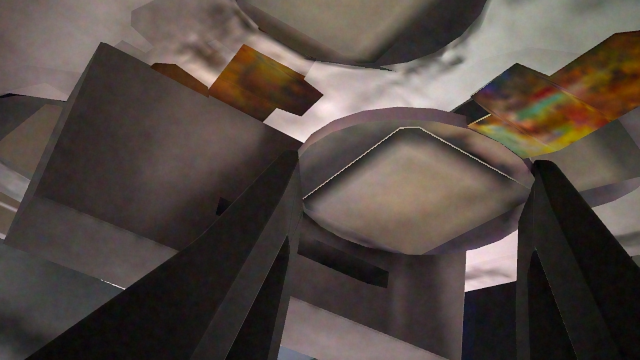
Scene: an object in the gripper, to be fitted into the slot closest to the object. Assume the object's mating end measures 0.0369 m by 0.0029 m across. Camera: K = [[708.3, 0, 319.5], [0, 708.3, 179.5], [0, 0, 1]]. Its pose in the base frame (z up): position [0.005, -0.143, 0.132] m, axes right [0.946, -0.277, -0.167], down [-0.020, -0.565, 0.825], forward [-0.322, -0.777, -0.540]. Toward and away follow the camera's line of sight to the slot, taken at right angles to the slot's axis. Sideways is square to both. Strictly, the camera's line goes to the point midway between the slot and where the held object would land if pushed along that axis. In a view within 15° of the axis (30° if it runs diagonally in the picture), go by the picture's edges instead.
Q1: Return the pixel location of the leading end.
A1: (345, 233)
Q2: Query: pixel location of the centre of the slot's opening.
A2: (307, 246)
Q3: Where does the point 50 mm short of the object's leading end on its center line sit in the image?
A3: (538, 115)
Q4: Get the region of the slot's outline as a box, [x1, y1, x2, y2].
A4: [215, 197, 389, 288]
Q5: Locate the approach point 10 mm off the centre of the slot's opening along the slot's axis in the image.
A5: (337, 229)
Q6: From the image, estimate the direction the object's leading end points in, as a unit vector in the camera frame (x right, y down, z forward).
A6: [-0.51, 0.39, 0.76]
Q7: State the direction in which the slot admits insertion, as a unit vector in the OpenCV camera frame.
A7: [-0.54, 0.38, 0.75]
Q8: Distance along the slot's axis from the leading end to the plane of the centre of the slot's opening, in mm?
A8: 1.7 mm
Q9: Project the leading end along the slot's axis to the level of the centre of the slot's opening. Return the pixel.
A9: (340, 236)
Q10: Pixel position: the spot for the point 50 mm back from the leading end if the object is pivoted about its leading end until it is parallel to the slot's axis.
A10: (545, 118)
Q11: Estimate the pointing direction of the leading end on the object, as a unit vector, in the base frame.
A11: [-0.74, -0.67, 0.00]
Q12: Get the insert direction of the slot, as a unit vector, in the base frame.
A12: [-0.76, -0.65, 0.00]
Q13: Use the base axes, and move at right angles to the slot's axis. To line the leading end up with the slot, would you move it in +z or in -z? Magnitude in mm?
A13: +z, 5.2 mm
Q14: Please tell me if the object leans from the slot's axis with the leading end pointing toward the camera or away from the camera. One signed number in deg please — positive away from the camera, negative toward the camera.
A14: 1
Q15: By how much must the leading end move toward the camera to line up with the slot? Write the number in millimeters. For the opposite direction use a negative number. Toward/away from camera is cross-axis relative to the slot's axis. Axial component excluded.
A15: 8.3
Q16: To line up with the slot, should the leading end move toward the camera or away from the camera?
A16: Toward
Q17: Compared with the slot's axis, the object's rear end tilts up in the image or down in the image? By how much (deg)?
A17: Up, 1°
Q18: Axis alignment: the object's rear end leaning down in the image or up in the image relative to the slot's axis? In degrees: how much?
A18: Up, 1°
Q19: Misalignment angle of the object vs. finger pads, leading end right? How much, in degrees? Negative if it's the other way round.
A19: -34
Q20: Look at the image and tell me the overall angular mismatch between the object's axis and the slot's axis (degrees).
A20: 2°
